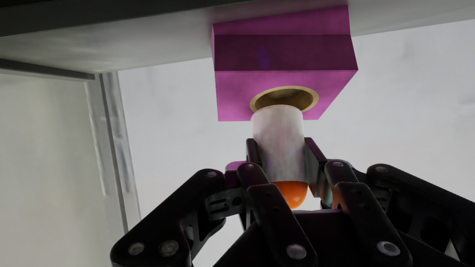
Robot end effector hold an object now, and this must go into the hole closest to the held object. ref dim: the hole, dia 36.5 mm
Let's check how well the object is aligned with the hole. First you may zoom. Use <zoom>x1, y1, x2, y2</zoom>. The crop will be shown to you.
<zoom>200, 60, 370, 230</zoom>
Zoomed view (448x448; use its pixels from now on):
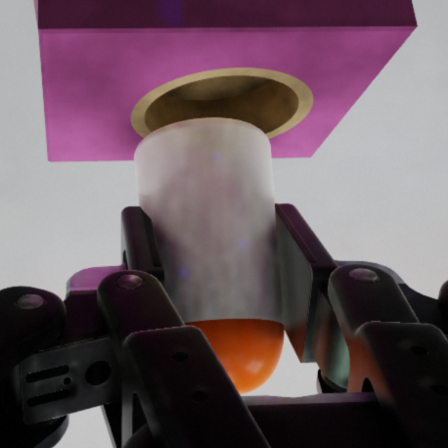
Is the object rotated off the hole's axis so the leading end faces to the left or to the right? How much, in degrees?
0 degrees
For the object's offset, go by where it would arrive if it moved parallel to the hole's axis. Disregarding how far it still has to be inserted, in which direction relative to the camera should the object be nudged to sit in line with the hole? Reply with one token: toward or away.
toward
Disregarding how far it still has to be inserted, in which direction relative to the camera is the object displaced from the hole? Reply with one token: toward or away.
away
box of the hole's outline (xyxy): [144, 75, 298, 145]
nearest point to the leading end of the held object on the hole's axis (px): (221, 128)
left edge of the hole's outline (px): (144, 122)
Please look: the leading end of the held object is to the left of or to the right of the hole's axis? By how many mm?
left, 5.5 mm
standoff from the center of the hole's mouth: 3.8 mm
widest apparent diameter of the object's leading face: 132 px
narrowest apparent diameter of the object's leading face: 54 px
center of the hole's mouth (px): (220, 114)
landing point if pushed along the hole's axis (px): (199, 130)
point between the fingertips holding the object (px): (203, 240)
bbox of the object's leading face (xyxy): [135, 113, 266, 169]
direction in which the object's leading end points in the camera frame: [-0.03, -0.93, 0.36]
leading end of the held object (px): (200, 143)
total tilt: 1 degree
